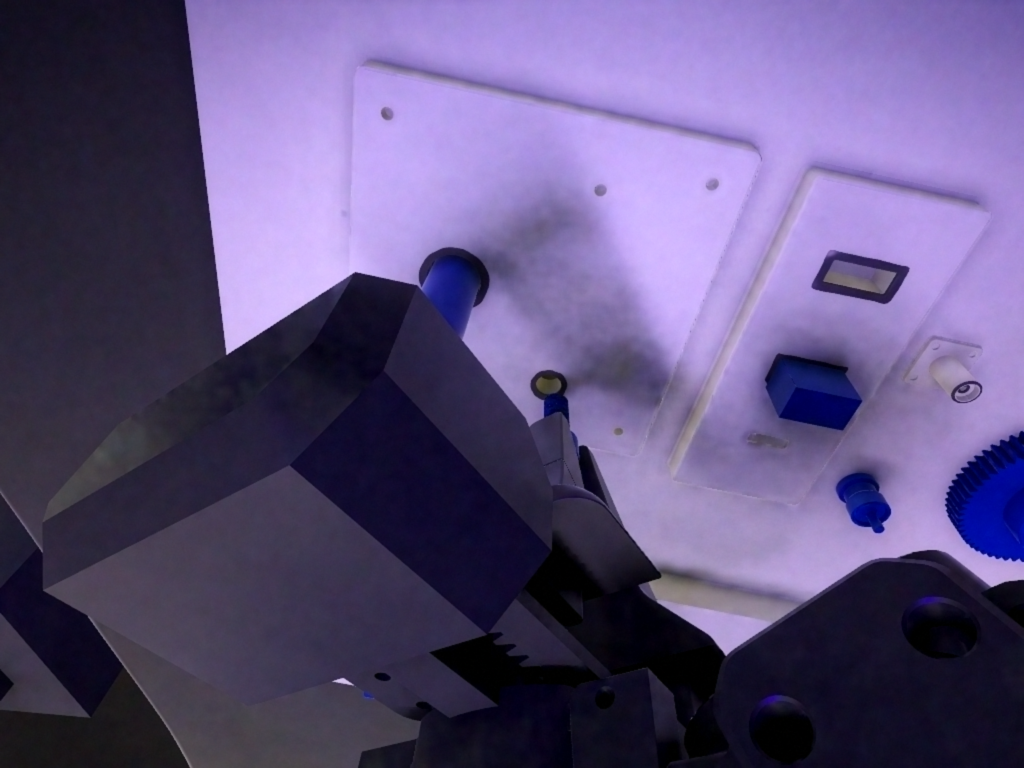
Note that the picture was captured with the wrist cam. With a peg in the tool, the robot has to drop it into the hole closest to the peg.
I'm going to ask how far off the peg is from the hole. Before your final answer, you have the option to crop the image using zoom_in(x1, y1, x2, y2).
zoom_in(510, 350, 610, 450)
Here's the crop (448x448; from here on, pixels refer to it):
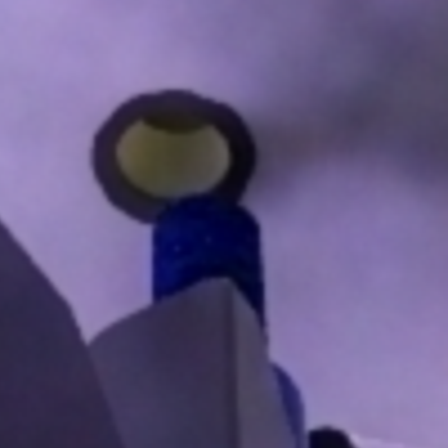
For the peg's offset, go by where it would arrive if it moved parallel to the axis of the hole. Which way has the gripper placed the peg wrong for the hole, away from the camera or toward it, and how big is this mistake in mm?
Away from the camera, 2.8 mm.
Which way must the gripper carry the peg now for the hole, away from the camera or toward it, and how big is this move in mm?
Toward the camera, 2.8 mm.
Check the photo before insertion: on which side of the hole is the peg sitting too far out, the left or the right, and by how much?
The right, 2.9 mm
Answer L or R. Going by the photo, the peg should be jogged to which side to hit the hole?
L
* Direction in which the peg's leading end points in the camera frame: [0.04, -0.59, 0.80]
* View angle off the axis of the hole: 35°
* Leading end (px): (206, 232)
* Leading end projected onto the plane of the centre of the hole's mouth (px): (208, 191)
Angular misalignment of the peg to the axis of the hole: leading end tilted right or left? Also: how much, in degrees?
3° left
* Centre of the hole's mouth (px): (172, 159)
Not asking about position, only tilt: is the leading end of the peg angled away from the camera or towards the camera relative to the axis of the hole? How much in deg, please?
1° towards
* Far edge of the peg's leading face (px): (203, 275)
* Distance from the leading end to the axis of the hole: 4.0 mm
